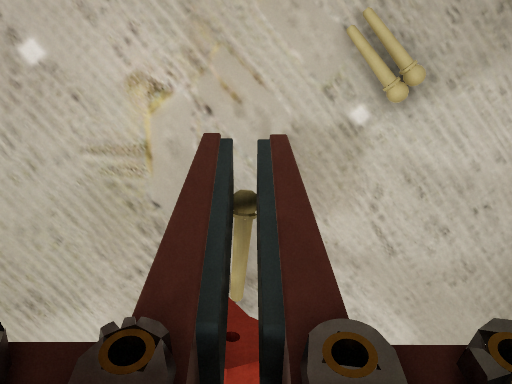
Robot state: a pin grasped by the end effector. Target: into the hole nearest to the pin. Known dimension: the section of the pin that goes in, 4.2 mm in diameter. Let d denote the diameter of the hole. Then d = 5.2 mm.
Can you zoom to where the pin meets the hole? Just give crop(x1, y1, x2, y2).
crop(100, 160, 320, 380)
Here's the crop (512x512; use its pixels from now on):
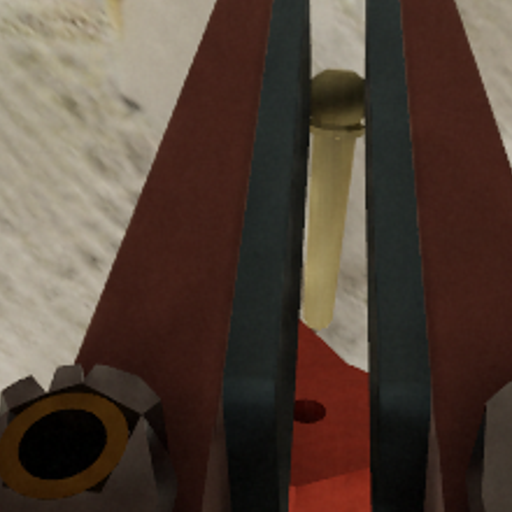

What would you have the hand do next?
Tilt the pin's rear end 7 degrees towards the camera, pivoting on its leading end. Move the pin 6 mm away from the camera. Then slide it straight in.
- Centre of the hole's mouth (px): (305, 411)
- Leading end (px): (317, 325)
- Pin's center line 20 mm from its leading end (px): (332, 157)
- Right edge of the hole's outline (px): (326, 412)
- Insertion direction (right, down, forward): [-0.09, 0.96, 0.27]
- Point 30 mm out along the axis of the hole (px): (325, 189)
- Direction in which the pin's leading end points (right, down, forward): [-0.09, 0.98, 0.16]
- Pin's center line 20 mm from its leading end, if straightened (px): (331, 163)
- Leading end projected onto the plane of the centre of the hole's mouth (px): (306, 440)
